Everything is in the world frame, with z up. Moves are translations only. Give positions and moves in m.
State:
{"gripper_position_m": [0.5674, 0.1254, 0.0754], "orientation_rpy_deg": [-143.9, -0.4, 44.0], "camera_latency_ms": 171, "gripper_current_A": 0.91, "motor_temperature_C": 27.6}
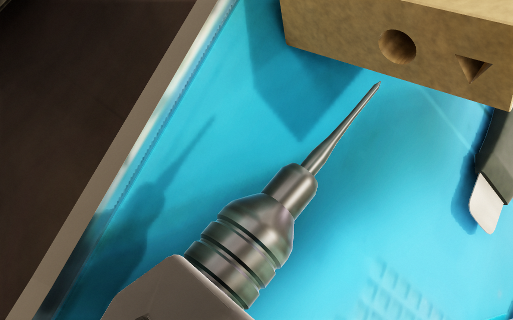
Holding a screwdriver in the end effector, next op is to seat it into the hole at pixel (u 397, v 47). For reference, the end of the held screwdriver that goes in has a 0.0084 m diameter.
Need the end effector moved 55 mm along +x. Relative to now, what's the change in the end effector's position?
[0.0550, 0.0000, 0.0000]
